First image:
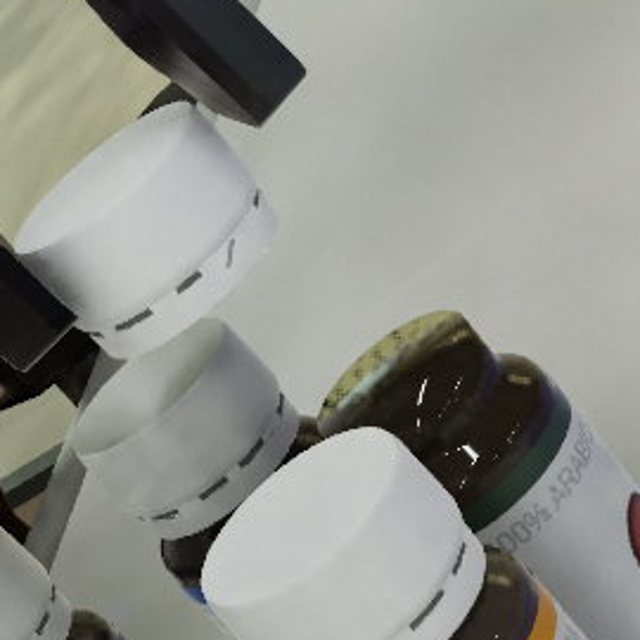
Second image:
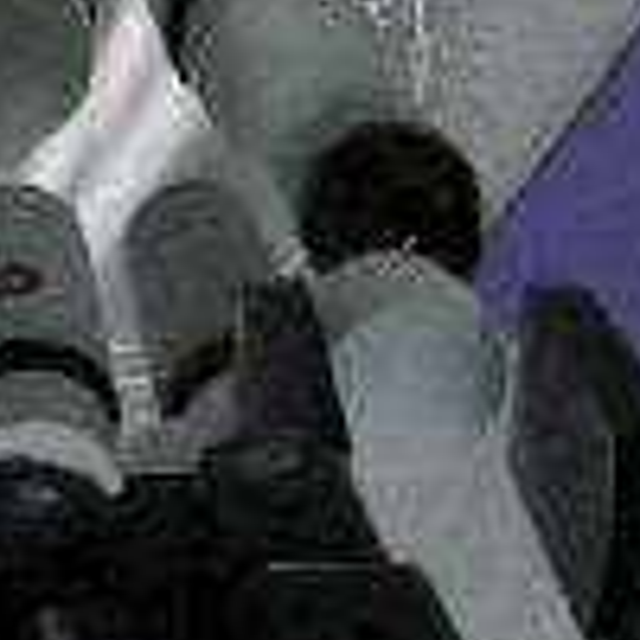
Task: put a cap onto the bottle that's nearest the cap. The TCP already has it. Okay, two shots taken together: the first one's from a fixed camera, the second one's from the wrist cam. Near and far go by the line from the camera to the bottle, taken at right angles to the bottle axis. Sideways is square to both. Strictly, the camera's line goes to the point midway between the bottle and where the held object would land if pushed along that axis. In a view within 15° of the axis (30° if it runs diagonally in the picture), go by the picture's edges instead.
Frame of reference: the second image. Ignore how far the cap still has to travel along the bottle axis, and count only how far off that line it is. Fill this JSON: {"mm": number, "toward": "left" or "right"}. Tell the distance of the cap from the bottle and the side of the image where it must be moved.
{"mm": 9, "toward": "right"}

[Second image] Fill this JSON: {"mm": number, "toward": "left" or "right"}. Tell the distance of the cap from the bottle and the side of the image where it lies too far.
{"mm": 9, "toward": "left"}
